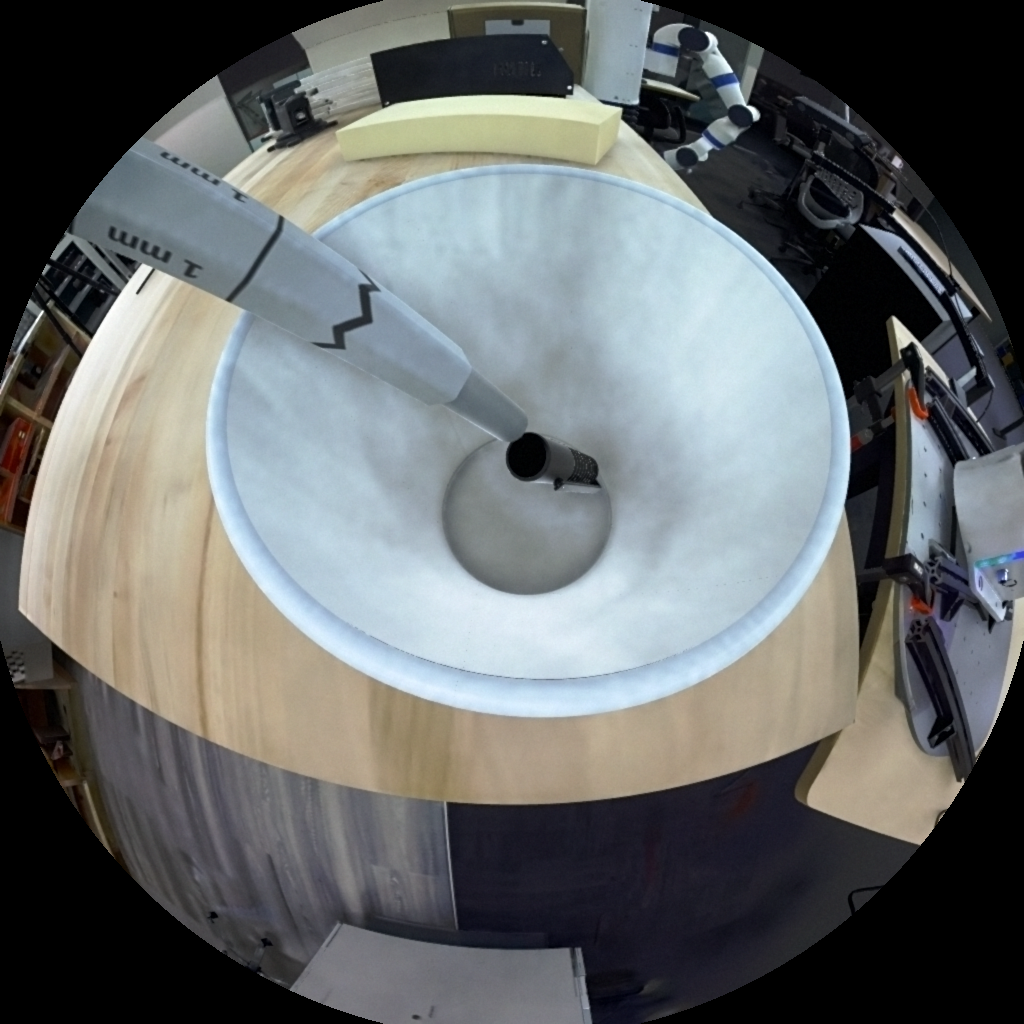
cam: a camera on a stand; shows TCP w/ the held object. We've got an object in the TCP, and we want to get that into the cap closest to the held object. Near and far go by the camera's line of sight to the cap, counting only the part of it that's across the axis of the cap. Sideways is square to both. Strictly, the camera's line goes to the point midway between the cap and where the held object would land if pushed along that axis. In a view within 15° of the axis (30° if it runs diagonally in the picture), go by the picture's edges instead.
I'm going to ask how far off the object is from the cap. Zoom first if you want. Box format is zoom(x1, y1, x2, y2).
zoom(400, 340, 580, 520)
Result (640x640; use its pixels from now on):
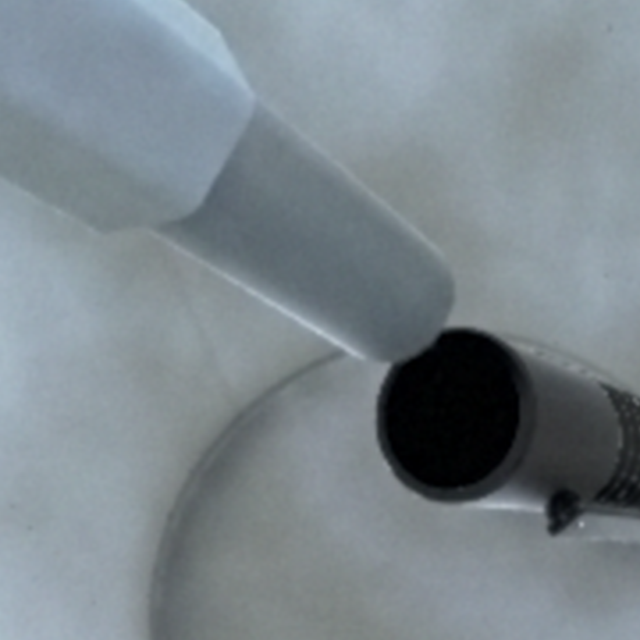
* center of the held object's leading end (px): (392, 299)
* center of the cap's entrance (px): (450, 414)
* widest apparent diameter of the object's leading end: 135 px
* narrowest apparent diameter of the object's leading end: 113 px
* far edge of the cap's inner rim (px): (388, 394)
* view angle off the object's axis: 33°
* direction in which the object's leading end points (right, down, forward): [0.43, 0.11, 0.90]
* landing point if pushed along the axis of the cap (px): (430, 313)
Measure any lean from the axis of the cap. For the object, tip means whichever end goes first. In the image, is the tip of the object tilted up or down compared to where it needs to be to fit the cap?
down
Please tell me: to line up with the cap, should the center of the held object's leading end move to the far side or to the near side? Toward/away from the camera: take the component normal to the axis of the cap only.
near side
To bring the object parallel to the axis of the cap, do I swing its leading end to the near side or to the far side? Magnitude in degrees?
0°
